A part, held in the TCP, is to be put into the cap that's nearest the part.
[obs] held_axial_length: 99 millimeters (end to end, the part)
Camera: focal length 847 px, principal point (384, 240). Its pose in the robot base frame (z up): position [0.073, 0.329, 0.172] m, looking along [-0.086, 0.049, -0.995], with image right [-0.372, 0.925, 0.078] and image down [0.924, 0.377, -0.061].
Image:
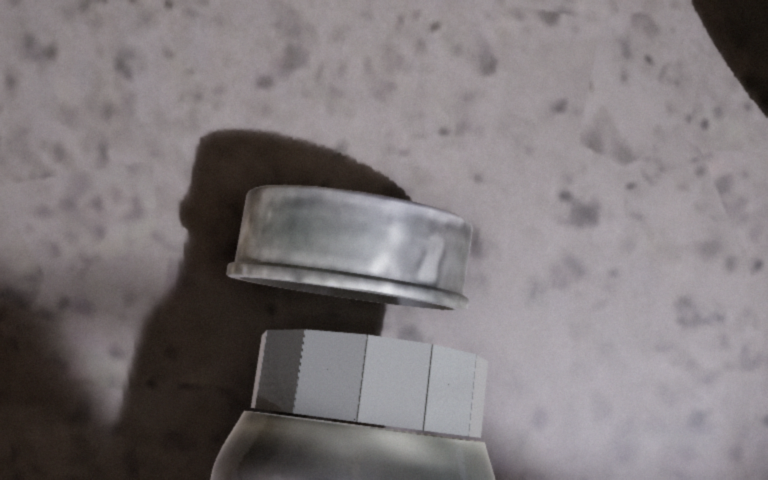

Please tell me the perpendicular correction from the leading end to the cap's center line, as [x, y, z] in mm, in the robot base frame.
[1.8, -4.9, -11.3]
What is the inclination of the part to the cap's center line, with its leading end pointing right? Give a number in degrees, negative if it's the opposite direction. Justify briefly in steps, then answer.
Leading end at (373, 348)
20 mm back along its center line: (358, 475)
If it were straight, that would be at (356, 473)
The difference has a component of 1.5 px right
At about 6.32 px/mm, that's 1.5 / 6.32 = 0.2 mm
Its rear end leans asin(0.2 / 20) = 1° that way, so its leading end points left
=> -1
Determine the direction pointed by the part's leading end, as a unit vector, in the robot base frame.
[-0.96, -0.24, -0.16]
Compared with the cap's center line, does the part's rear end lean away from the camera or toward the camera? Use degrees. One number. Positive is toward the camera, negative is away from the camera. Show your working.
Leading end at (373, 348)
20 mm back along its center line: (358, 475)
If it were straight, that would be at (356, 473)
The difference has a component of 2.0 px toward the camera
At about 0.97 px/mm, that's 2.0 / 0.97 = 2.1 mm
Its rear end leans asin(2.1 / 20) = 6° that way, so its leading end points away from the camera
=> 6
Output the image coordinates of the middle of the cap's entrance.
(347, 292)
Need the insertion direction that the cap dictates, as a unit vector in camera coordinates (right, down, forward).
[0.14, -0.98, 0.12]
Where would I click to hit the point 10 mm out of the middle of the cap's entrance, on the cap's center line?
(339, 349)
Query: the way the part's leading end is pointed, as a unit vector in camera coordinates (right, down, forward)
[0.12, -0.97, 0.22]
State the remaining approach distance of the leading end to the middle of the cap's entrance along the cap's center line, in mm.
9.1 mm
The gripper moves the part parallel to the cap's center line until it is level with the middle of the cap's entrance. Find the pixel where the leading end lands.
(381, 293)
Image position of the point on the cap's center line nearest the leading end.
(340, 343)
